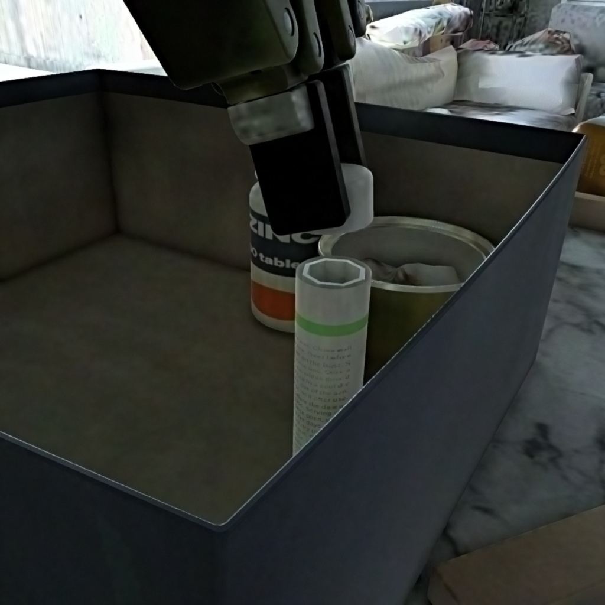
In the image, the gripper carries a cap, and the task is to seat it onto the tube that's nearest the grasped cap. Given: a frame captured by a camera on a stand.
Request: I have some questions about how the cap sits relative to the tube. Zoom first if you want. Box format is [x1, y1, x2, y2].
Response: [280, 190, 410, 320]
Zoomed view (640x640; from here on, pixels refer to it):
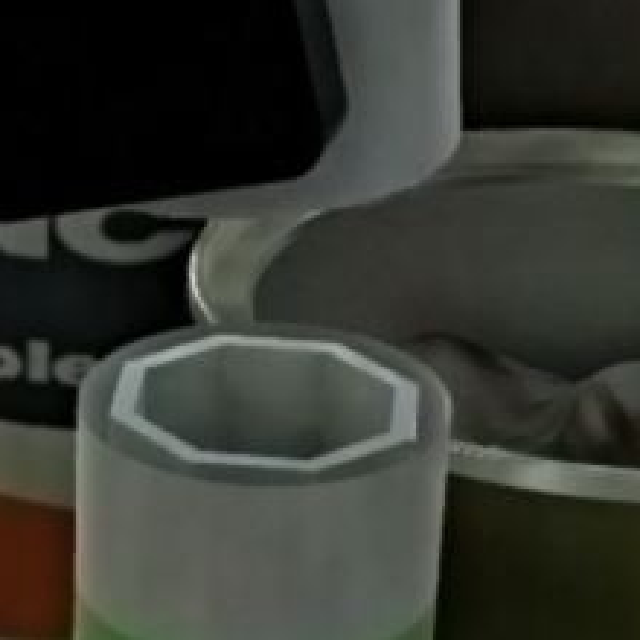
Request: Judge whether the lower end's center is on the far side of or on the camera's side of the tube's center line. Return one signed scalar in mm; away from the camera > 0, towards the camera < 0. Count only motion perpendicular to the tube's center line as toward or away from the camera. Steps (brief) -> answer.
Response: Lower end at (259, 145), tube at (265, 399)
Gap along the axis ≈ 15.3 mm
Pushed straight on, it lands at (248, 380)
Its miss has a component of 18.2 px away from the camera
Scale that way ≈ 6.87 px/mm
Offset = 18.2 / 6.87 = 2.6 mm
Answer: +2.6
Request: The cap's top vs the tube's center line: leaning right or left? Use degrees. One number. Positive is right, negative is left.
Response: -5
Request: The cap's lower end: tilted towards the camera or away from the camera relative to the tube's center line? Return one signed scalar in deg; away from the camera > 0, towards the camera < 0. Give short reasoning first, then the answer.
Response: If it were straight, the cap would be seen about 70° from end-on
It's seen about 70° from end-on
Its top leans 70 - 70 = 0°
Answer: 0
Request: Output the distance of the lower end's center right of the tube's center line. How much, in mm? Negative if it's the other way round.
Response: -1.1
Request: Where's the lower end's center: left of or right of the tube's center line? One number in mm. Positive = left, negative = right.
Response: +1.1
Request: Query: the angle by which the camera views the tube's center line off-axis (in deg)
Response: 65
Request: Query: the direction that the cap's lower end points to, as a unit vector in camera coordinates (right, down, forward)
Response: [0.06, 0.89, 0.46]
